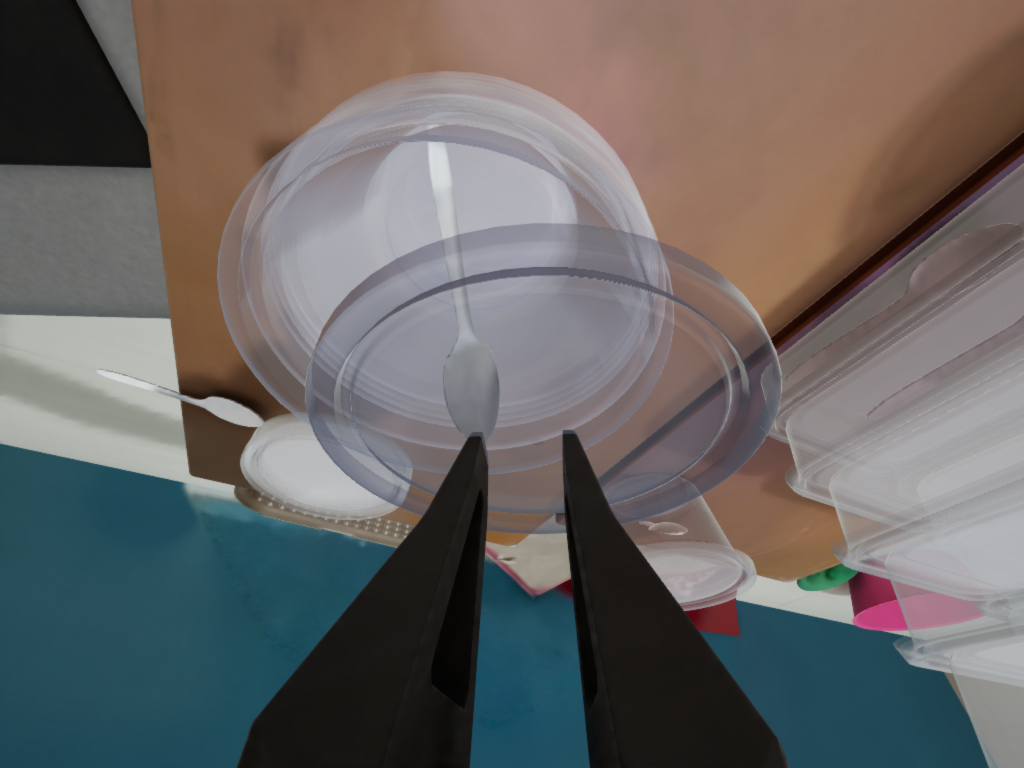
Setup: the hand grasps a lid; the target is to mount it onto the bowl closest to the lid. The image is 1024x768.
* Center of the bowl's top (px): [452, 360]
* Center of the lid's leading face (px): [537, 423]
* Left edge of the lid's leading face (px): [319, 411]
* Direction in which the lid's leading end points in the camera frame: [0.02, -0.75, 0.66]
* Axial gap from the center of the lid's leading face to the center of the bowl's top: 9.6 mm
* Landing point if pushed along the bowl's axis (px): [536, 398]
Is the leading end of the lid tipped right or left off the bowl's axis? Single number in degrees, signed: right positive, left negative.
-0.5
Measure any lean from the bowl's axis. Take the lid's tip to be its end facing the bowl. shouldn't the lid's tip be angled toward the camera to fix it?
no
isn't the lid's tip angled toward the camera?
yes
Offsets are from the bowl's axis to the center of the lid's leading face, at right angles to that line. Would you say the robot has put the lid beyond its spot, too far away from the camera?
Yes
